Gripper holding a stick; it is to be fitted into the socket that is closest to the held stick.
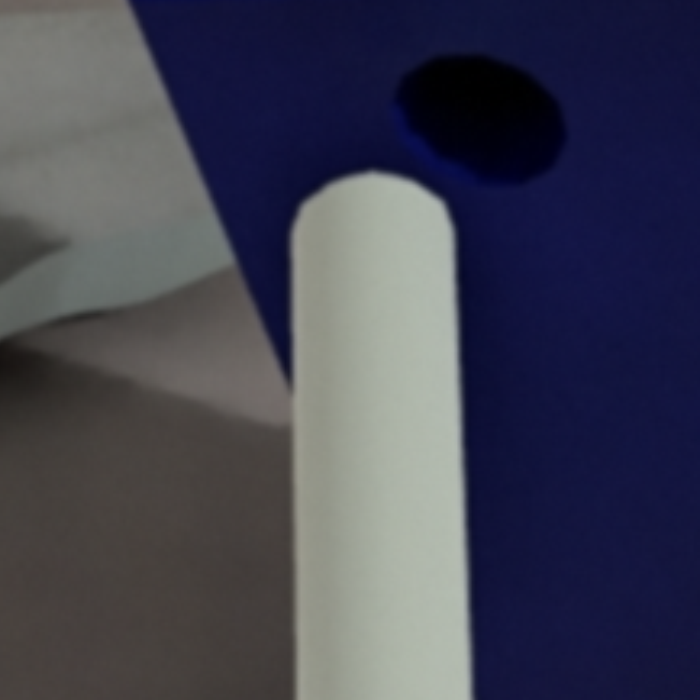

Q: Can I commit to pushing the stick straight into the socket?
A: Not yet. Swing the stick's back end 13.8° to the left, pivoting on its leading end. Shift the stick 4 mm to the right and 3 mm nearer to the camera. Then slide it straight in.
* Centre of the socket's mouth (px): (479, 122)
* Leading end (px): (371, 204)
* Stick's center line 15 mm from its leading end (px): (379, 488)
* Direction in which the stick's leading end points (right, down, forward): [-0.02, -0.91, 0.40]
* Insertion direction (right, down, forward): [0.22, -0.89, 0.40]
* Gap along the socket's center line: 4 mm
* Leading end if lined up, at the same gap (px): (461, 187)
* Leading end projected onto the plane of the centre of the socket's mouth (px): (390, 140)
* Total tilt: 13.9°
